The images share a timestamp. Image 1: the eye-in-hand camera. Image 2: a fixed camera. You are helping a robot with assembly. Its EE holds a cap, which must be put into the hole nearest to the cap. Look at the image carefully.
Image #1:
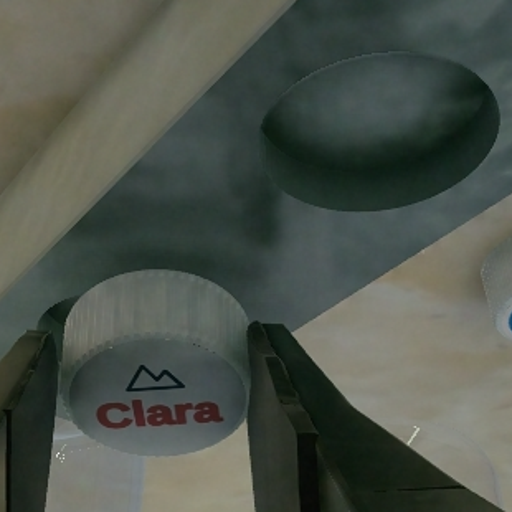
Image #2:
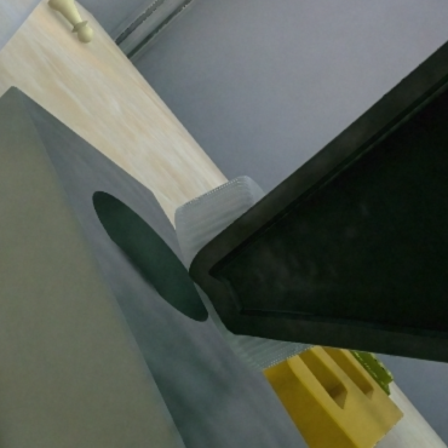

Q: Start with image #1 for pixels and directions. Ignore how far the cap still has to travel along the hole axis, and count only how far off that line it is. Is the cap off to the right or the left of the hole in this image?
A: The right
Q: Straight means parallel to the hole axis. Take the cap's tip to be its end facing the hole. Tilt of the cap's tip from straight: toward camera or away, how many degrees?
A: Away, 14°
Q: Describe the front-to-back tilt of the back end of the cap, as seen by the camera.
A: Leaning toward the camera
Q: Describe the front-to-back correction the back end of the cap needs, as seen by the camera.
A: Leaning away from the camera
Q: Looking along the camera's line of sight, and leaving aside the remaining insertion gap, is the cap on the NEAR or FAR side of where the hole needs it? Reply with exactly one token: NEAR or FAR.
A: NEAR
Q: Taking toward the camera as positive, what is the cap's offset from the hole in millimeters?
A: 13.2 mm
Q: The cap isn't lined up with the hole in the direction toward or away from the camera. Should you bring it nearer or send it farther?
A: Farther
